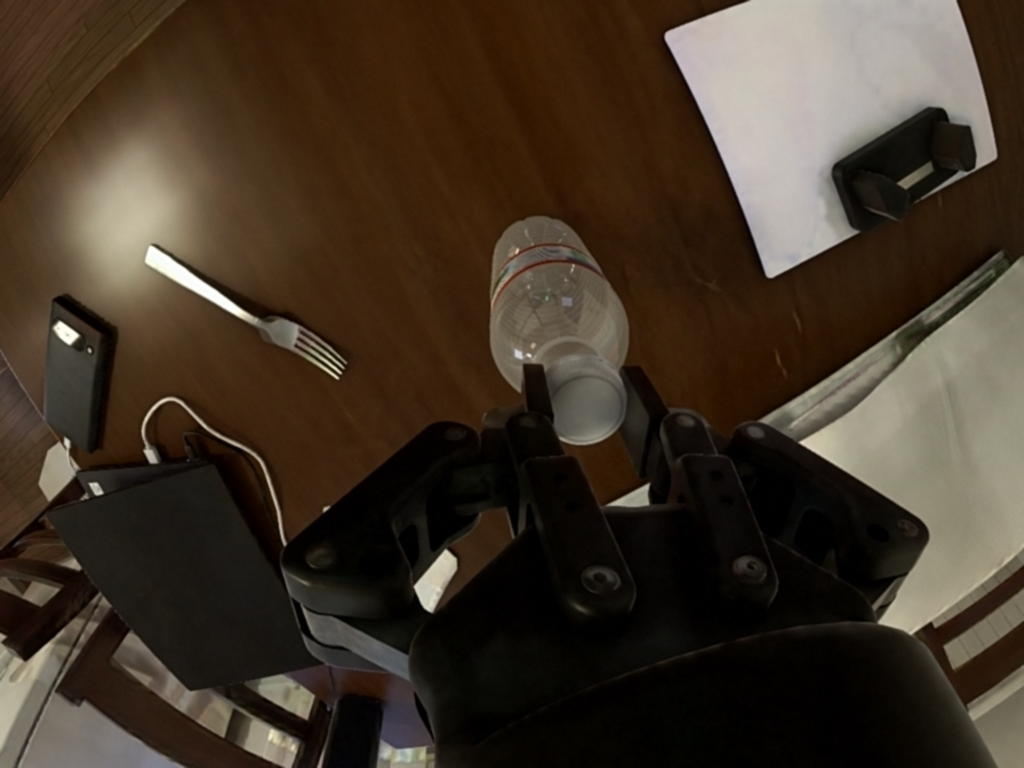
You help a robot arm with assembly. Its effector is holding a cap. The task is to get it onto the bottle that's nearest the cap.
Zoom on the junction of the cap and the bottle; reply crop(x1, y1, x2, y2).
crop(500, 300, 690, 490)
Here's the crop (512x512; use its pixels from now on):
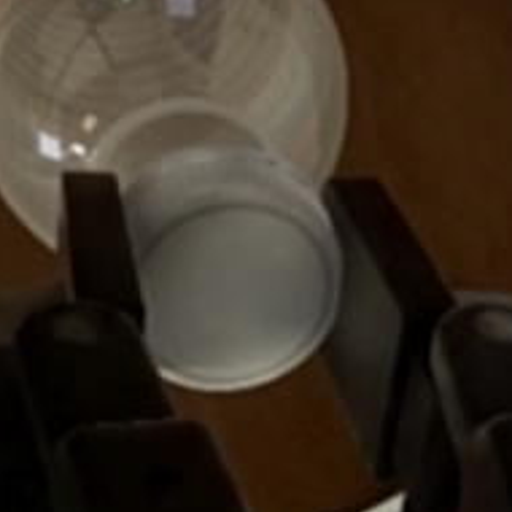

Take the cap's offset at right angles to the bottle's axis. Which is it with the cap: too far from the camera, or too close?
Too close to the camera, 5.5 mm.

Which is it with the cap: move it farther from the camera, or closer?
Move it farther from the camera, 5.5 mm.

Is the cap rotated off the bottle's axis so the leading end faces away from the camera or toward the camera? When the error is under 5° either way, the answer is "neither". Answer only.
neither
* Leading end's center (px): (216, 249)
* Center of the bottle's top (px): (195, 228)
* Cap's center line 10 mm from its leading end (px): (229, 288)
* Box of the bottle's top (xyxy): [105, 146, 283, 306]
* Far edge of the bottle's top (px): (215, 303)
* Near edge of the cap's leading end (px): (189, 147)
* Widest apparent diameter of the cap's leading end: 231 px
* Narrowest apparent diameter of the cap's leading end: 202 px
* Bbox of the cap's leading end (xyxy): [101, 143, 329, 348]
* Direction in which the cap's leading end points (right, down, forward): [-0.03, -0.45, 0.89]
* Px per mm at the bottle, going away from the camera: 6.4
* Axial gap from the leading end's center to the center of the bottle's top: 16.6 mm
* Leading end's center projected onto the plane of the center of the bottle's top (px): (200, 190)
